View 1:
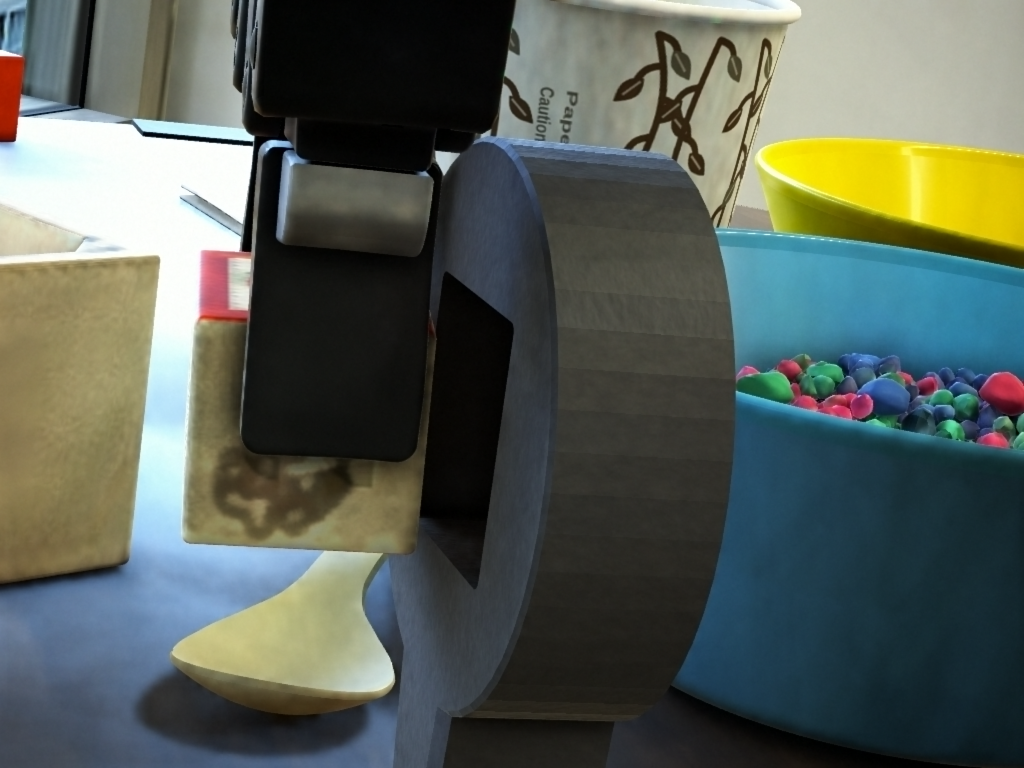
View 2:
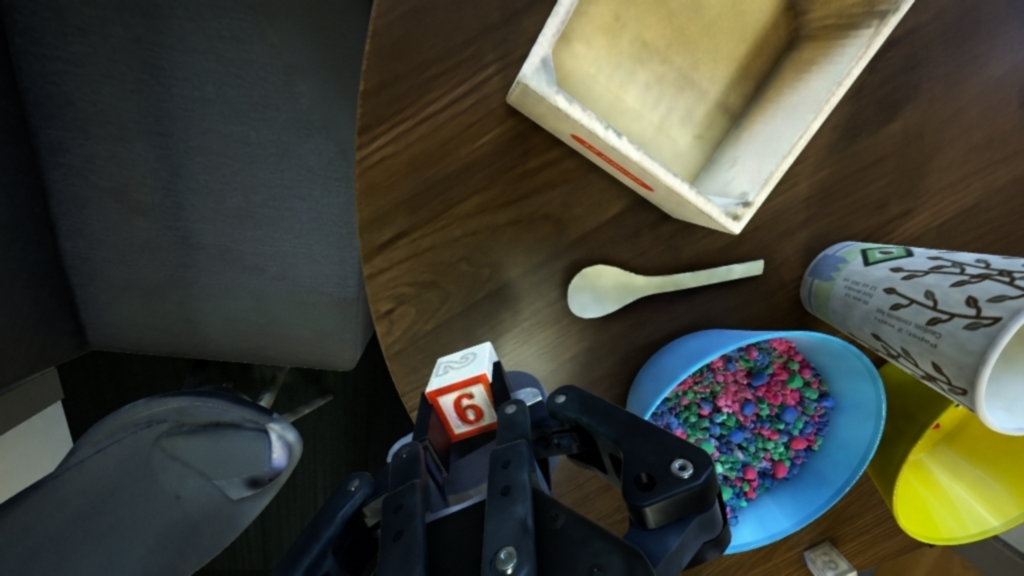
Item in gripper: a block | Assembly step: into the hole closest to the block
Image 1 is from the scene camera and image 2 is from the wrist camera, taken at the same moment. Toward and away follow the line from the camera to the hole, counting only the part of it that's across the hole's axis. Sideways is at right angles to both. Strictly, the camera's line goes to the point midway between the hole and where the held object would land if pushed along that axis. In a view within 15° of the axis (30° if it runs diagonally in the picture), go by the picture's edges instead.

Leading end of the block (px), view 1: (418, 405)
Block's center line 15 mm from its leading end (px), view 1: (302, 399)
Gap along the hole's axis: 4.4 mm
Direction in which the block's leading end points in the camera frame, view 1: [0.99, 0.06, 0.13]
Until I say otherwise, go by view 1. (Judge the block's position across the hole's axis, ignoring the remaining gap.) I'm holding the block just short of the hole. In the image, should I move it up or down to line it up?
down
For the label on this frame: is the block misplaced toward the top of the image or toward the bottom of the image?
Top
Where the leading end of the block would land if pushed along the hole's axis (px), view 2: (487, 419)
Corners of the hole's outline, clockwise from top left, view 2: (451, 416), (503, 387), (511, 430), (449, 465)
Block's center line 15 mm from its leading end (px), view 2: (471, 389)
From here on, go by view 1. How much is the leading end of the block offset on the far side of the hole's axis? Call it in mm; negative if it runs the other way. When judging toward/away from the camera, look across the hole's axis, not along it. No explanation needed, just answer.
4.7
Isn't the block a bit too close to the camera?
No
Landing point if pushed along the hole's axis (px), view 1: (450, 407)
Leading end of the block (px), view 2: (483, 413)
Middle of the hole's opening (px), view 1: (459, 425)
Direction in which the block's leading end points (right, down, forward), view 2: [0.35, 0.89, 0.30]
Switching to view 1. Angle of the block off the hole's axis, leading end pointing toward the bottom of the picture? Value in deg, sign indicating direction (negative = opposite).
-0.5
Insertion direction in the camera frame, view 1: [0.95, 0.06, 0.30]
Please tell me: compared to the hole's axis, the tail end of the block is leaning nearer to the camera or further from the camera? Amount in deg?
9.9° further
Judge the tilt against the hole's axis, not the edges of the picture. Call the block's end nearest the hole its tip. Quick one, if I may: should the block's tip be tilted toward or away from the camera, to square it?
Away
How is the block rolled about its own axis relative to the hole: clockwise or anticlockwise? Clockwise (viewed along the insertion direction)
Clockwise
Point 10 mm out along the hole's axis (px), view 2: (468, 409)
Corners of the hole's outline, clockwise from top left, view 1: (444, 265), (514, 325), (476, 596), (411, 513)
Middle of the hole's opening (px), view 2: (478, 423)
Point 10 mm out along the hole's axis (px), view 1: (384, 420)
